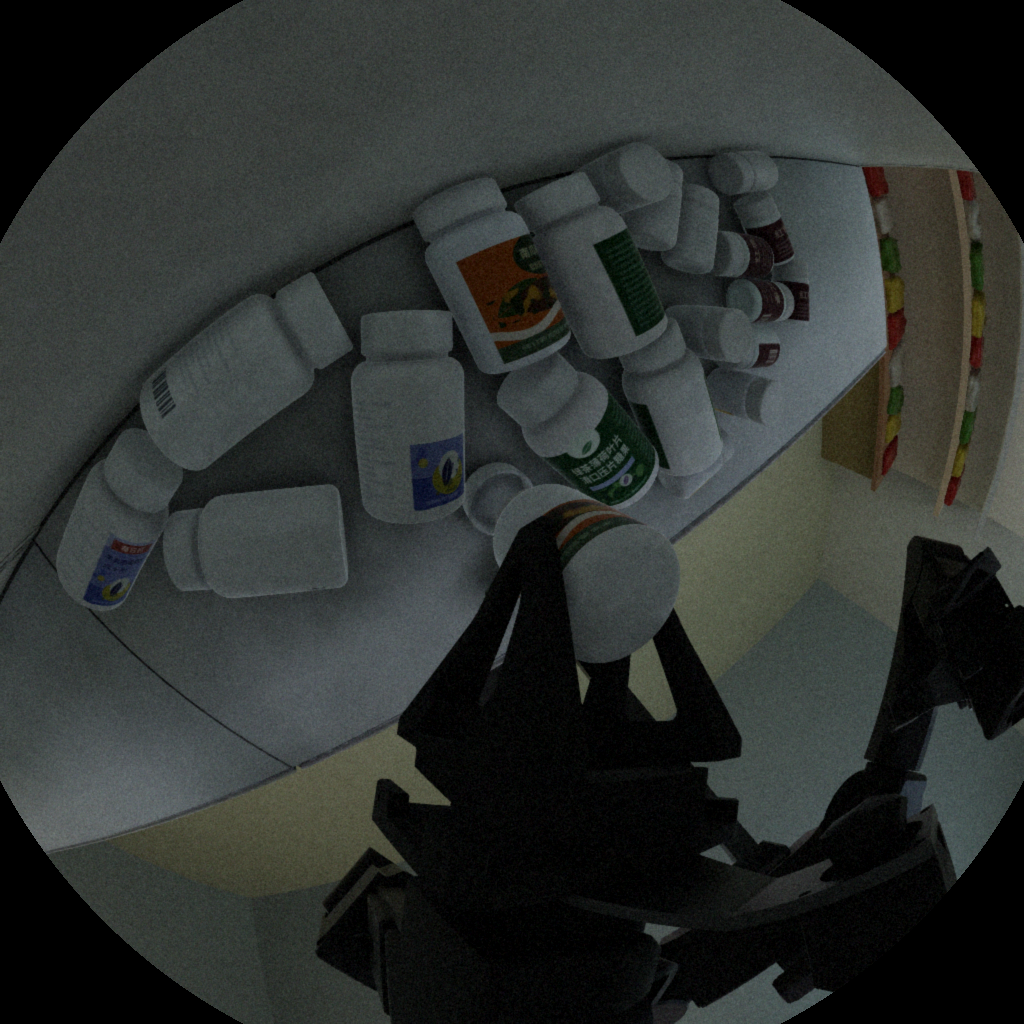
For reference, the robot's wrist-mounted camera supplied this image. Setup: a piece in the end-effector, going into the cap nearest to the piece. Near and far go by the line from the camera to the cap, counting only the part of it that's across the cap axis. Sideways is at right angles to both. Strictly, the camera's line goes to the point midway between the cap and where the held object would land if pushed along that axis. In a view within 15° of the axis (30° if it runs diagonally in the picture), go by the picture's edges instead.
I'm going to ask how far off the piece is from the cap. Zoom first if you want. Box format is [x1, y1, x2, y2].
[370, 410, 680, 720]
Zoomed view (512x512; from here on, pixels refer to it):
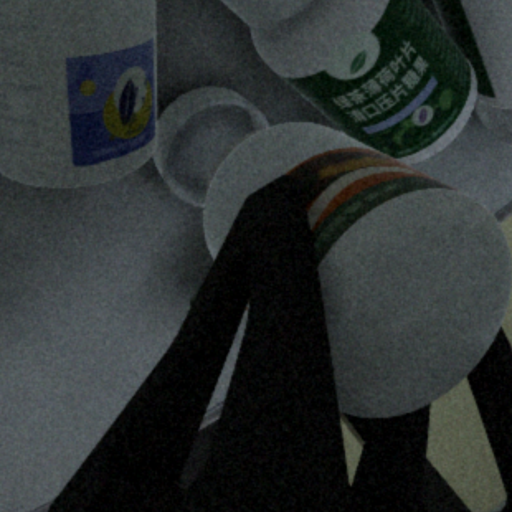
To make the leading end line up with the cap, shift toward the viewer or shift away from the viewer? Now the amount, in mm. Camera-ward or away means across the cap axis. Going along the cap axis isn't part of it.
4.1 mm away
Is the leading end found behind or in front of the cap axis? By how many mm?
4.1 mm in front
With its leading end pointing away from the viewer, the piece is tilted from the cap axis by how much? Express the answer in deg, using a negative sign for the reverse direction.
8
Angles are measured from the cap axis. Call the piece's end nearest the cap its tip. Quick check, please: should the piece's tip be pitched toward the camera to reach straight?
Yes
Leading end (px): [262, 188]
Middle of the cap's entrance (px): [220, 155]
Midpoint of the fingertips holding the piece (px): [364, 226]
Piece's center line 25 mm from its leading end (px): [299, 217]
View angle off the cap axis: 32°
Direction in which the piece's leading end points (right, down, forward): [-0.33, -0.27, 0.90]
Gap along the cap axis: 34.9 mm
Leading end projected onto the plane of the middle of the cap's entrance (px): [218, 142]
